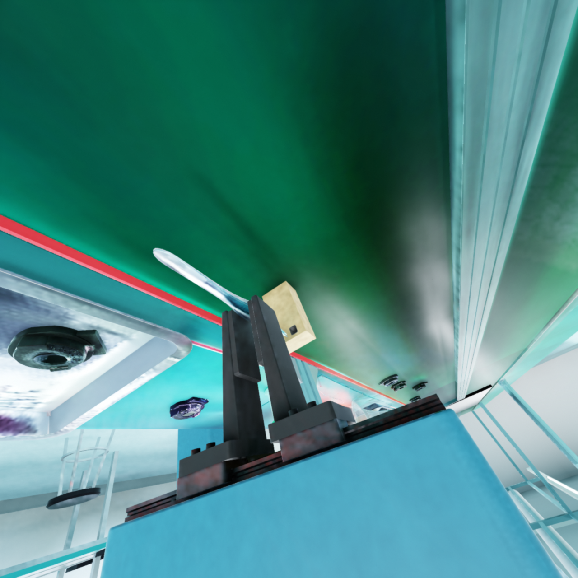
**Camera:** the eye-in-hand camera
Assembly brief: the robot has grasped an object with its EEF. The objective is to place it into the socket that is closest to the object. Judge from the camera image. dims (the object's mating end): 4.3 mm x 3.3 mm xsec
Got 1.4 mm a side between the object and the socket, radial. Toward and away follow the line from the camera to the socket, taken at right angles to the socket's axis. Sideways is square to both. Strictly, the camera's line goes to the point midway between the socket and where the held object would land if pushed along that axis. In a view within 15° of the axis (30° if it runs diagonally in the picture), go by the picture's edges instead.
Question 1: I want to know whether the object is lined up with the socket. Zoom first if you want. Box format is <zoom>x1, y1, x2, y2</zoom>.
<zoom>240, 280, 340, 380</zoom>
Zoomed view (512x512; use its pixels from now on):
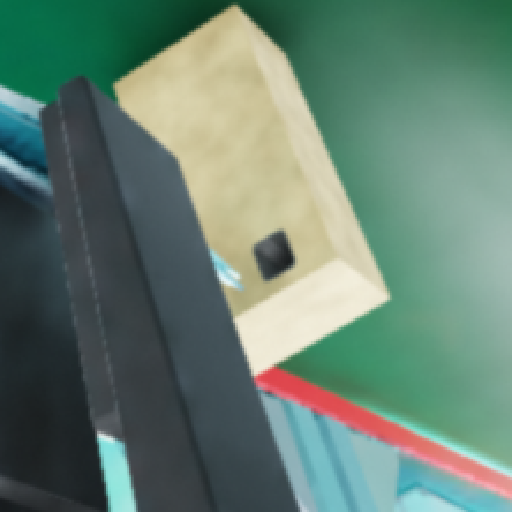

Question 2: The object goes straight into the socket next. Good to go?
No. Tilt the object's back end 6° away from the viewer, pivoting on its leading end. Twist it 2° anticlockwise, as seen from its back end. Shift the object 7 mm toward the top of the picture and 1 mm toward the viewer. Then guide it straight in.

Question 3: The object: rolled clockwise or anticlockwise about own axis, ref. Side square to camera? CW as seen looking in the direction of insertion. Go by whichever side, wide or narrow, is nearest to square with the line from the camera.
Clockwise

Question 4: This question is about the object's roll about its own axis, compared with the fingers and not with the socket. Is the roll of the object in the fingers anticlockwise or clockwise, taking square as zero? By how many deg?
Anticlockwise, 1°
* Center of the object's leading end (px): (240, 282)
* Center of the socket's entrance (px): (273, 255)
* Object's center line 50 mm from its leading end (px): (81, 179)
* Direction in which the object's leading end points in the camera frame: [0.42, 0.44, 0.80]
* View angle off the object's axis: 30°
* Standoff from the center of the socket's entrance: 2 mm
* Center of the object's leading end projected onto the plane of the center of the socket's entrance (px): (245, 285)
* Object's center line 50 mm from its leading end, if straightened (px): (57, 164)
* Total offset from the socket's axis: 7 mm
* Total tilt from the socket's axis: 6°
